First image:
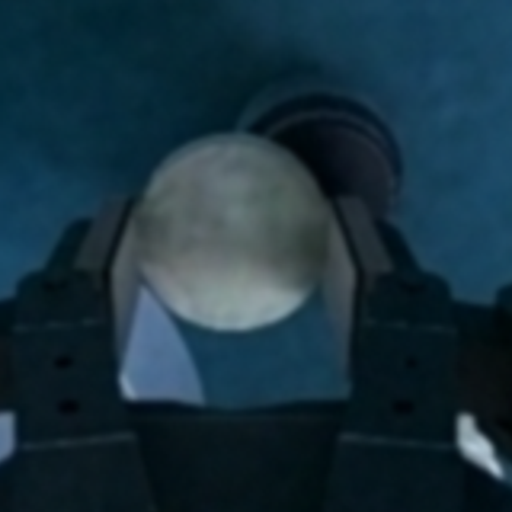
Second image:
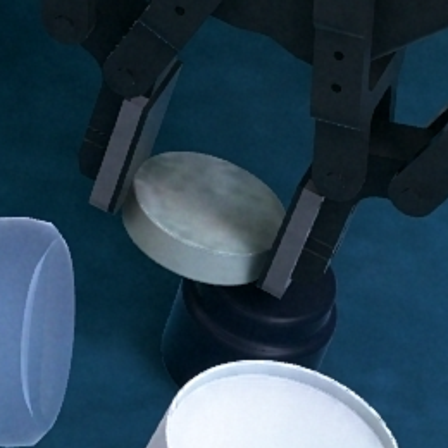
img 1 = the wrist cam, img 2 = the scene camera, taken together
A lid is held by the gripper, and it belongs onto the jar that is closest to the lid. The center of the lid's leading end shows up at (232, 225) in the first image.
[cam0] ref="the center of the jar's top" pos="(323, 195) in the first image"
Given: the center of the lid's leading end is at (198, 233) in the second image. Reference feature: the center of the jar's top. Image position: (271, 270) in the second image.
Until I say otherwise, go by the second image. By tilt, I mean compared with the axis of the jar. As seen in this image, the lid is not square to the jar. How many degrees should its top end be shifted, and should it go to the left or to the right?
2 degrees, to the left

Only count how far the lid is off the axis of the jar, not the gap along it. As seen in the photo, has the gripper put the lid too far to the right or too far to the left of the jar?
It has put it too far to the left.

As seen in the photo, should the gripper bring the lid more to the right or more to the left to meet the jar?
It should bring it more to the right.

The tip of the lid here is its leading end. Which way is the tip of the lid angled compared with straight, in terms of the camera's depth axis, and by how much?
Toward the camera, 8°

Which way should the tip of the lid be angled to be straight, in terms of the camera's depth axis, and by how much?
Away from the camera, 8°
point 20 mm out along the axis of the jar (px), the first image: (333, 234)
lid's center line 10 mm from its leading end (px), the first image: (232, 239)
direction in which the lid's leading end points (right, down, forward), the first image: [-0.03, -0.15, 0.99]
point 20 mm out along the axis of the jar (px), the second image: (293, 214)
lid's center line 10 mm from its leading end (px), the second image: (211, 202)
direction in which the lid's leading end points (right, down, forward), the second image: [-0.32, 0.75, 0.58]
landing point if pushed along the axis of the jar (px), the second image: (193, 248)
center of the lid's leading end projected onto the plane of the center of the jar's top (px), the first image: (232, 216)

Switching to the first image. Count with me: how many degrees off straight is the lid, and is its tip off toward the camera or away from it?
8 degrees, away from the camera.

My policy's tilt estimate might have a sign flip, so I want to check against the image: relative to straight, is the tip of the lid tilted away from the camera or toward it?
The tip is tilted away from the camera.
